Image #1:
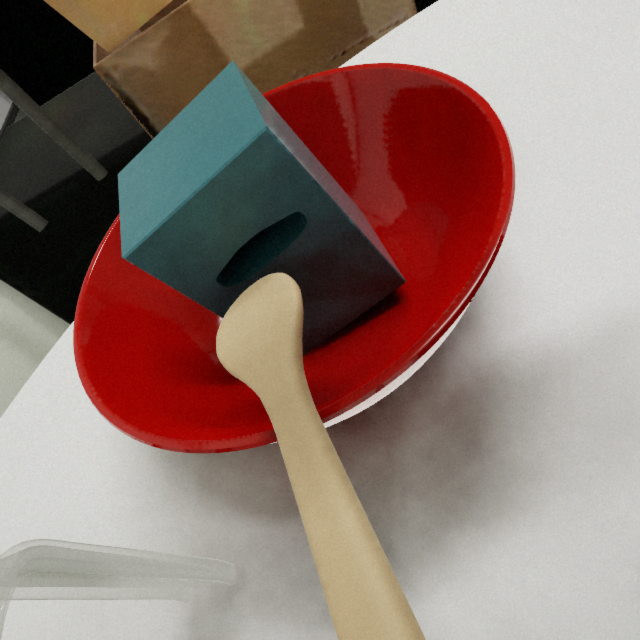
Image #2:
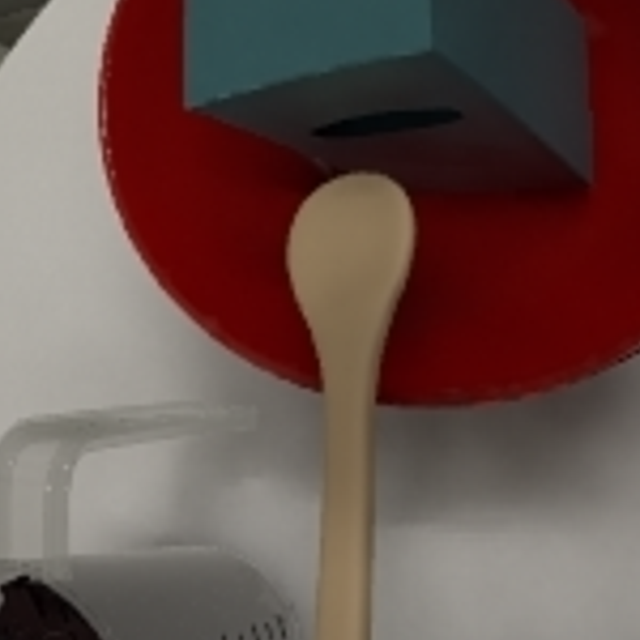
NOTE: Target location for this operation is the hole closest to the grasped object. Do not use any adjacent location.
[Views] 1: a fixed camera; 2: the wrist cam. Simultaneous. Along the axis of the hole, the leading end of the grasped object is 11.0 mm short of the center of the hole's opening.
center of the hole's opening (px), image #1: [260, 250]
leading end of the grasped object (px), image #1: [247, 293]
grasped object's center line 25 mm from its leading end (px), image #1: [265, 342]
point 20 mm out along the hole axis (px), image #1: [276, 294]
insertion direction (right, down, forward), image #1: [-0.30, -0.70, 0.65]
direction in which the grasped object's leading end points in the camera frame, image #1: [-0.31, -0.53, 0.79]
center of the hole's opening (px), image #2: [383, 123]
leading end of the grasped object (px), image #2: [347, 178]
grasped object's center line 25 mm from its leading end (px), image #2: [349, 287]
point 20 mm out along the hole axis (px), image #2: [384, 214]
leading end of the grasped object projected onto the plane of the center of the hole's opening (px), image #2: [347, 130]
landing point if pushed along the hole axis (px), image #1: [239, 270]
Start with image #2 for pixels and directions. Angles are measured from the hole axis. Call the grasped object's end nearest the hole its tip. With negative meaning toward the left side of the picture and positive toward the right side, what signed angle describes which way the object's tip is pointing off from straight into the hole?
-2°
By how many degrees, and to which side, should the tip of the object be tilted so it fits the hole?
2° to the right
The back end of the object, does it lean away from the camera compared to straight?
No
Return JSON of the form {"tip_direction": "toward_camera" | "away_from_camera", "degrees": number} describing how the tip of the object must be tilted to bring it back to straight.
{"tip_direction": "toward_camera", "degrees": 13}
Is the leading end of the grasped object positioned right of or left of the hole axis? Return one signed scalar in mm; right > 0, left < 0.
-7
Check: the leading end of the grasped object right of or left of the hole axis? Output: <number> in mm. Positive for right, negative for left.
-7
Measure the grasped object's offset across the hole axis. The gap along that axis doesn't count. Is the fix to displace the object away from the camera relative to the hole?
No
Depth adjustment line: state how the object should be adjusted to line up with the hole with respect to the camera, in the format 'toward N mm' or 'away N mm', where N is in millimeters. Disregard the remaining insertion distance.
toward 6 mm
